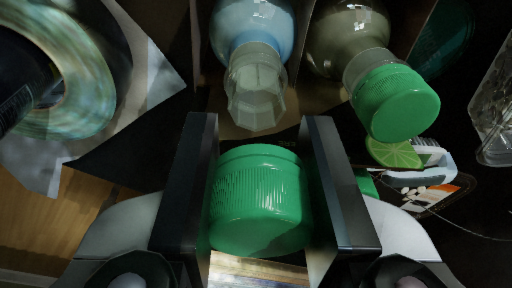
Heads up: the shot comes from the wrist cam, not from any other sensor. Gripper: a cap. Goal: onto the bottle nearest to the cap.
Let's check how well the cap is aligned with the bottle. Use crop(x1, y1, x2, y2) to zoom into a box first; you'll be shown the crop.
crop(170, 40, 410, 280)
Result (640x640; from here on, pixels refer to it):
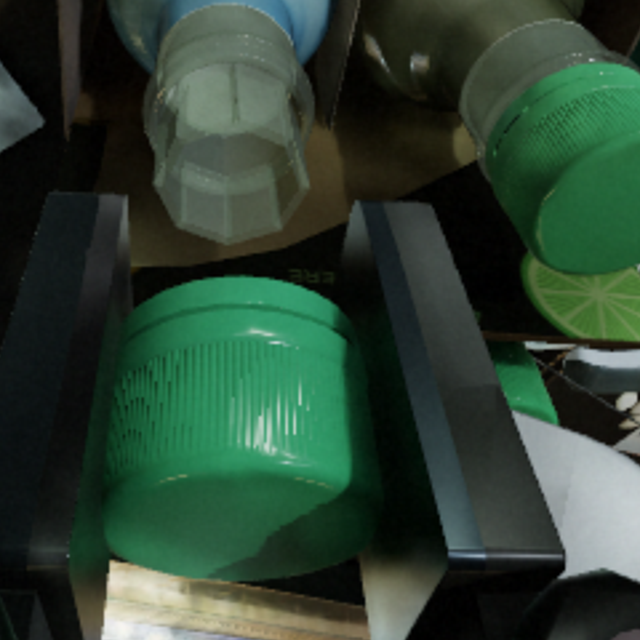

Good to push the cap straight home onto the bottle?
No. Swing the cap's back end 4 degrees closer to the camera, pivoting on its leading end. Then push it straight on.

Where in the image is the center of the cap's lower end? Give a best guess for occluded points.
[235, 356]

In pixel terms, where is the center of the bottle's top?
[232, 186]

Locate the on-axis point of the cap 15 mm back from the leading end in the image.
[238, 497]

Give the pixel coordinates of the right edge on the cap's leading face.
[358, 352]

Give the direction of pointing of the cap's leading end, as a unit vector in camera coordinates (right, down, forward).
[-0.01, -0.74, 0.67]

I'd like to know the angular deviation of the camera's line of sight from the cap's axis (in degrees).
55 degrees

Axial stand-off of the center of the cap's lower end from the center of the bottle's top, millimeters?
29 mm

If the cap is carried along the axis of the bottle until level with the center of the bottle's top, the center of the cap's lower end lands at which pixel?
[227, 188]
